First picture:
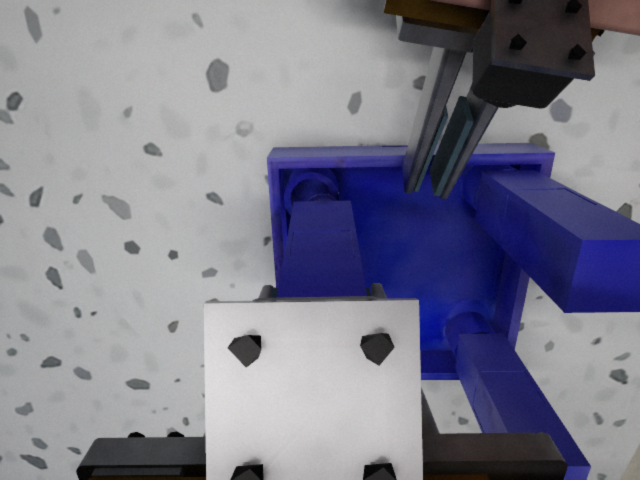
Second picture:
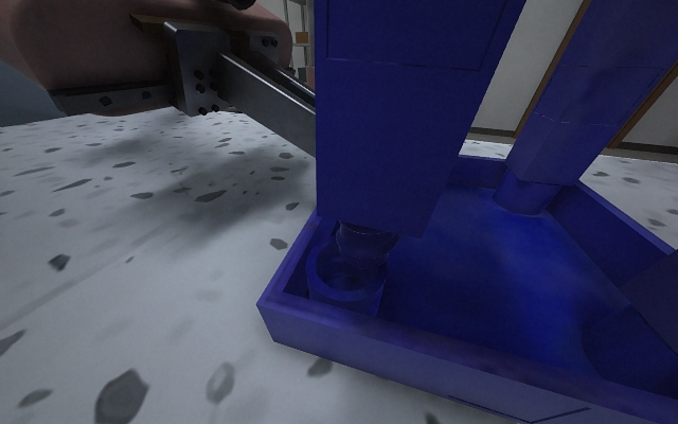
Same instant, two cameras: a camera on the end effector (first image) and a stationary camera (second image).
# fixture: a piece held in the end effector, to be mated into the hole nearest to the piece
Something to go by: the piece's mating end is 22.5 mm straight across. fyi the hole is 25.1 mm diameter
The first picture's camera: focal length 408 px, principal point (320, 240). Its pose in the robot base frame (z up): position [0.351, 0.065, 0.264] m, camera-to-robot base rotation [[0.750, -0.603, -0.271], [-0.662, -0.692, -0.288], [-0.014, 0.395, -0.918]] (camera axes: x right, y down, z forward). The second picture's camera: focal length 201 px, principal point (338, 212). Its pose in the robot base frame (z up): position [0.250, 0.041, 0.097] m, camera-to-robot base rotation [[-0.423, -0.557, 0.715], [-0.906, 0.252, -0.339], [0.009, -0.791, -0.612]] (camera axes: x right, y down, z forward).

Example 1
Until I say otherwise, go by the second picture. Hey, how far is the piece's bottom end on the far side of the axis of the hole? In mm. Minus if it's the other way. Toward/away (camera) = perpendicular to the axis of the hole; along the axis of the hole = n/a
5.9
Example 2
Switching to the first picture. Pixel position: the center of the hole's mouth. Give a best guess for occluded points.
(311, 199)
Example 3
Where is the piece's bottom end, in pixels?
(322, 209)
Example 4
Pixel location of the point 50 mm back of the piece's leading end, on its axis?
(322, 248)
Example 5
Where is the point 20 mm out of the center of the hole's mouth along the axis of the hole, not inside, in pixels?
(310, 210)
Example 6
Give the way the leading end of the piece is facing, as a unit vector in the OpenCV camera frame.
[0.01, -0.44, 0.90]
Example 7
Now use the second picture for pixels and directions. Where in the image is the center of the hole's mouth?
(346, 262)
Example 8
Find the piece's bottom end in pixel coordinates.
(363, 249)
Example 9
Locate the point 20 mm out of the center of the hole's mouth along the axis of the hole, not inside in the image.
(348, 225)
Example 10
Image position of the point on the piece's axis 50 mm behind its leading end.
(388, 121)
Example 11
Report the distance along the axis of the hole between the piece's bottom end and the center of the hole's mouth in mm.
2.4 mm
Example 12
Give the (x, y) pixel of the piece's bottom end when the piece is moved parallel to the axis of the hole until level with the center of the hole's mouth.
(363, 253)
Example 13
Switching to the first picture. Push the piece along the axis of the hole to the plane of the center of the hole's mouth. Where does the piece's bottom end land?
(322, 208)
